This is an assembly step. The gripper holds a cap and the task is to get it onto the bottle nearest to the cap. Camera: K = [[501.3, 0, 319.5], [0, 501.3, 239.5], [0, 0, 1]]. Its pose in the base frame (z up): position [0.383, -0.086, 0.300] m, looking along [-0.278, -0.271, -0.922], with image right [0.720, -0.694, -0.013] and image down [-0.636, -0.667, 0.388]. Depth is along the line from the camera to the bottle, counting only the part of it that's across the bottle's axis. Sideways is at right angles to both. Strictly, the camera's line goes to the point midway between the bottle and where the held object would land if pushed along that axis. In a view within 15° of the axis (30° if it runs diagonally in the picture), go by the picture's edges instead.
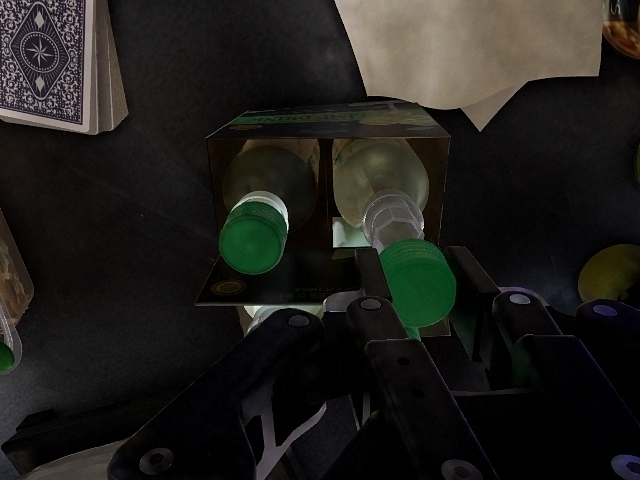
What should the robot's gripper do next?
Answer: Move the cap 2.1 mm to the near side. Then slide it straight on.

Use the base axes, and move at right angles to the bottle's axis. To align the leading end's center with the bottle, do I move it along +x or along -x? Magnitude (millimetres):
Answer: +x, 0.7 mm

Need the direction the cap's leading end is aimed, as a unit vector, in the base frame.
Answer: [-0.02, 0.01, -1.00]

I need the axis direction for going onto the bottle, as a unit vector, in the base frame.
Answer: [0.00, 0.00, -1.00]
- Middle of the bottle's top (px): [398, 241]
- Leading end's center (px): [408, 270]
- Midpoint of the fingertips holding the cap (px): [408, 272]
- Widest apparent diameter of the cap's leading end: 73 px
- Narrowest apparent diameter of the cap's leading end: 64 px
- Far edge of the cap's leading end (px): [418, 300]
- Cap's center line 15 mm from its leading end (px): [416, 291]
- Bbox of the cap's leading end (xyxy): [372, 236, 444, 302]
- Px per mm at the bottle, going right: 2.6
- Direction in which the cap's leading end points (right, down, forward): [-0.01, -0.38, 0.92]
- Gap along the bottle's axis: 20.9 mm
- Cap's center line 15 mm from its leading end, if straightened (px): [415, 291]
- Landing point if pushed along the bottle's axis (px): [400, 246]
